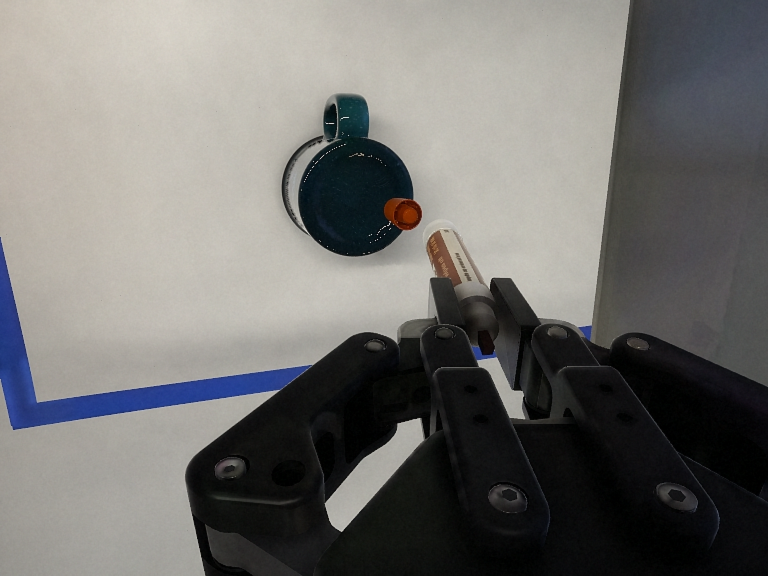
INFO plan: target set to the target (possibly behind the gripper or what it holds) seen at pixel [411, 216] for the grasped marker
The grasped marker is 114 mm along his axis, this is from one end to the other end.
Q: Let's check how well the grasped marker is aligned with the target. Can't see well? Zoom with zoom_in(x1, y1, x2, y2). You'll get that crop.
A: zoom_in(380, 180, 500, 300)
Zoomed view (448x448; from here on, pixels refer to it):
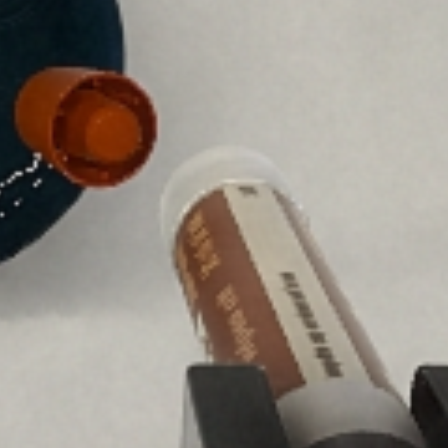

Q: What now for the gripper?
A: Swing the grasped marker's back end 12.4° up in the image and 12.8° away from the camera, pivoting on its leading end. Move the grasped marker 3.9 mm up in the image and 3.5 mm towards the camera. Then push it straight on.
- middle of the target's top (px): [116, 135]
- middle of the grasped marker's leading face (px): [225, 209]
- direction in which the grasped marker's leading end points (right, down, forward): [-0.02, -0.39, 0.92]
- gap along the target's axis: 37.3 mm
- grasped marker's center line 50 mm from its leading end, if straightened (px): [412, 289]
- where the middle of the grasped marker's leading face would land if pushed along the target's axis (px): [126, 167]
